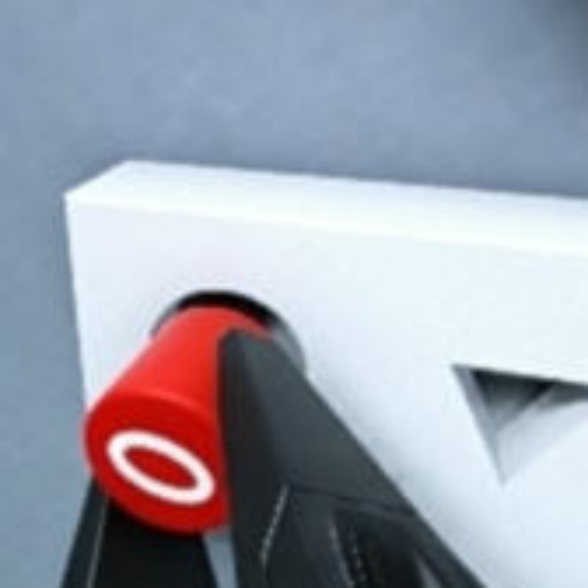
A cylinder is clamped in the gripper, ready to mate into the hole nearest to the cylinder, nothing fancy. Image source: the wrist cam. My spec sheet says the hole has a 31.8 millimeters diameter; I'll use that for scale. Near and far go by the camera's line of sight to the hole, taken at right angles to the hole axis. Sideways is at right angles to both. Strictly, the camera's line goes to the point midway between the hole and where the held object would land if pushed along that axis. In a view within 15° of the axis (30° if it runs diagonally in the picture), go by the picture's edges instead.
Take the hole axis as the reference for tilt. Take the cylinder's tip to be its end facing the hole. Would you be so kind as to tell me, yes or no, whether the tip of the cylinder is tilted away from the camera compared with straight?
No

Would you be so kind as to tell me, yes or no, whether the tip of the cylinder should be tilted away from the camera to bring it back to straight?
Yes

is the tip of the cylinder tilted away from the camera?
no
